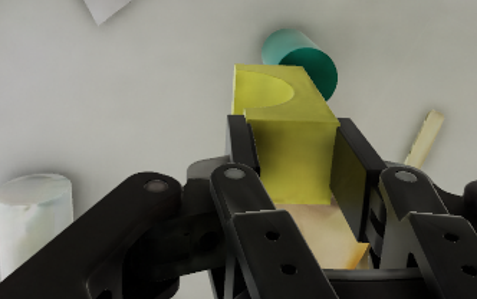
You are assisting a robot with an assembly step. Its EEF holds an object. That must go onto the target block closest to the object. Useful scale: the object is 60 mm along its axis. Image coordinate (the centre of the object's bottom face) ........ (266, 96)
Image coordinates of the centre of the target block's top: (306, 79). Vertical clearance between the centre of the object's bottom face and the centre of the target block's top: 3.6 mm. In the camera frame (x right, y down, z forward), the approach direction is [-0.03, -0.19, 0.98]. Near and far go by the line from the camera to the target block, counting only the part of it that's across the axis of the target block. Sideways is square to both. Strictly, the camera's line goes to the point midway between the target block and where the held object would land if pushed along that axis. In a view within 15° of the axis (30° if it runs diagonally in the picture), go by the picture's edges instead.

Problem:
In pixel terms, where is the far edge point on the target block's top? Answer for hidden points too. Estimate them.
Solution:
(321, 106)

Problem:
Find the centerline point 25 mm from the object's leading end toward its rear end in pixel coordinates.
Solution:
(274, 119)

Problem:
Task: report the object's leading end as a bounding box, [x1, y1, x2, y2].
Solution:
[230, 63, 302, 128]

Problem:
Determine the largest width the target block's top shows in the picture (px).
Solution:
65 px

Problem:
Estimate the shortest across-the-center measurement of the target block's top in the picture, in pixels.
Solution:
62 px

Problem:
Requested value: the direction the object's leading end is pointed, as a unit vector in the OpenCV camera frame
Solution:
[-0.05, -0.27, 0.96]

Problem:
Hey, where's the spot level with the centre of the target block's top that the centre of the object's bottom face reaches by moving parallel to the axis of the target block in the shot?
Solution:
(265, 94)

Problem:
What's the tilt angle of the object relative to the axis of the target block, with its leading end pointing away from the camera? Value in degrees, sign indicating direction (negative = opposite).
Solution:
-4

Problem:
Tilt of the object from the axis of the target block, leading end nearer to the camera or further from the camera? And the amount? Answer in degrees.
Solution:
nearer, 4°

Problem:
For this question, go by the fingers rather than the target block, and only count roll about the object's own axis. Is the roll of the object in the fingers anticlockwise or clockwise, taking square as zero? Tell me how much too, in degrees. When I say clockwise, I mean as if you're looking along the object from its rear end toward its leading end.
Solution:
0°
